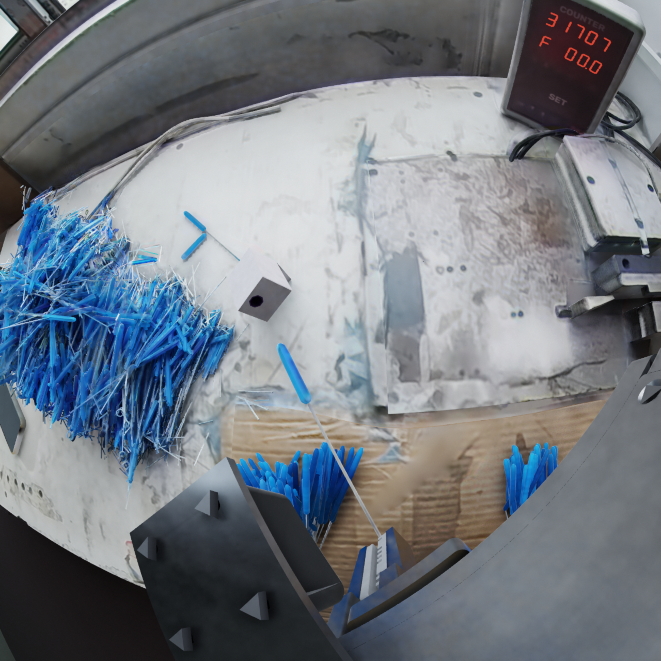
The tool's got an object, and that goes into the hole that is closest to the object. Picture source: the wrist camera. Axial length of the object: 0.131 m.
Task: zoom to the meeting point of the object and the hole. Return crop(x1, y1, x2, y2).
crop(210, 270, 320, 380)
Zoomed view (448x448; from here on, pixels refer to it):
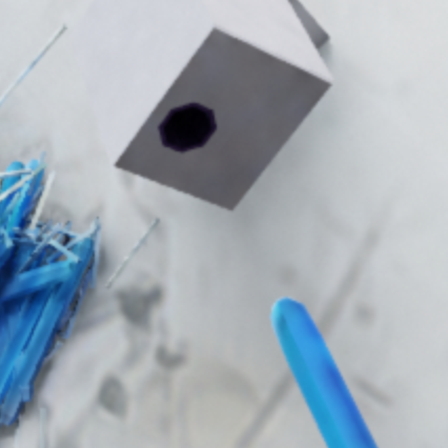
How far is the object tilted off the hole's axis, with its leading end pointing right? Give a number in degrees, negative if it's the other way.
-1
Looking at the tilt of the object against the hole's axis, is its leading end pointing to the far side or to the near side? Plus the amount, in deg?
0 deg
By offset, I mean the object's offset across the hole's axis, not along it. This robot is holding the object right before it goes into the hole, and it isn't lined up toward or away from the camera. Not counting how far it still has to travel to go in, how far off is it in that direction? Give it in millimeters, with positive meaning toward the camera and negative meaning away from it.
-4.6 mm
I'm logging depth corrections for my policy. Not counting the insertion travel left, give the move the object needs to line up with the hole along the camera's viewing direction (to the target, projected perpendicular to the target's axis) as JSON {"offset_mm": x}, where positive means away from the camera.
{"offset_mm": -4.6}
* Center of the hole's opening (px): (187,127)
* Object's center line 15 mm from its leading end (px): (317,376)
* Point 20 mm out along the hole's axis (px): (219,203)
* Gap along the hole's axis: 40.2 mm
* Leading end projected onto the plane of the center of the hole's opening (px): (210,140)
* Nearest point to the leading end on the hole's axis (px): (257,292)
